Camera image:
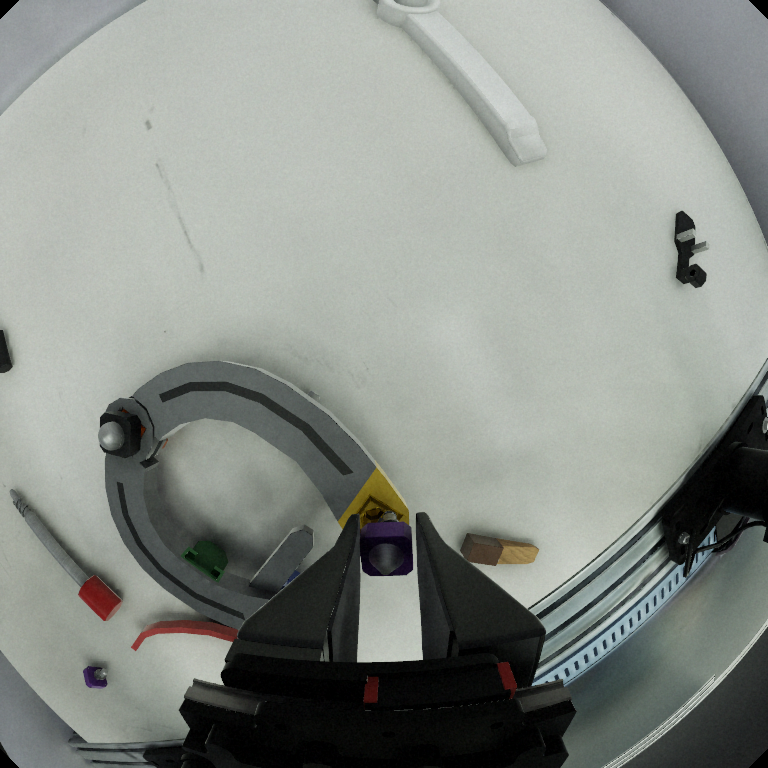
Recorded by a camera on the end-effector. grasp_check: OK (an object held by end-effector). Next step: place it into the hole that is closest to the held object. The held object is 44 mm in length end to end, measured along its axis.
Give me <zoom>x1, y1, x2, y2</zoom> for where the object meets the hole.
<zoom>320, 470, 420, 570</zoom>
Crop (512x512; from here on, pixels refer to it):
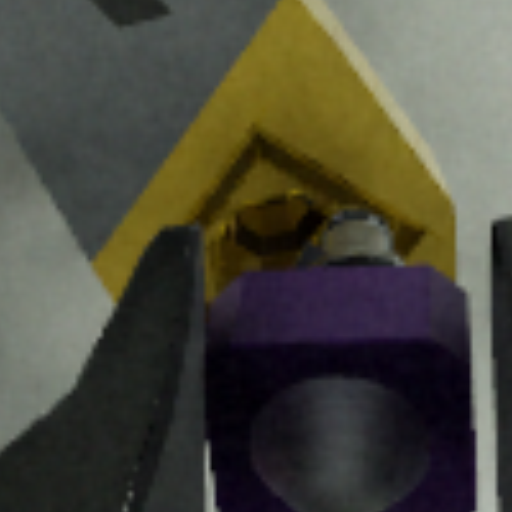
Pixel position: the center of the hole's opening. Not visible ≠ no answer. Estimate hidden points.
(280, 259)
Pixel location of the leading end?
(356, 226)
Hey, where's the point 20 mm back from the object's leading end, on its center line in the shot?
(347, 347)
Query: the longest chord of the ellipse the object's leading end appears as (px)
66
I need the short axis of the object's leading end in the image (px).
55
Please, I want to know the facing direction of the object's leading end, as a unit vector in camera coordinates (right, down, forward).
[0.05, -0.19, 0.98]
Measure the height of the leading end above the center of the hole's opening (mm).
3
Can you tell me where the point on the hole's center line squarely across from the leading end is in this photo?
(282, 272)
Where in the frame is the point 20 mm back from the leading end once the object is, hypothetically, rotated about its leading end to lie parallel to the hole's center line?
(381, 315)
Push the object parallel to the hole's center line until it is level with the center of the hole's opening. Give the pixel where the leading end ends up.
(352, 214)
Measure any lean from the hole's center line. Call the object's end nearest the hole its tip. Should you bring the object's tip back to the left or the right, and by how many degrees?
The left, 10°
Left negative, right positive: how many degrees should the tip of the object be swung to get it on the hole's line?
-10°
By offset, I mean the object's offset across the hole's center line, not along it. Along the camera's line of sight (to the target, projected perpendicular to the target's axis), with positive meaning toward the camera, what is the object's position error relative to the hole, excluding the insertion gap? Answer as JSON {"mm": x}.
{"mm": 3}
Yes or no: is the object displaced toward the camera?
Yes
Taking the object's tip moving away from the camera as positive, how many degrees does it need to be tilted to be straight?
7°
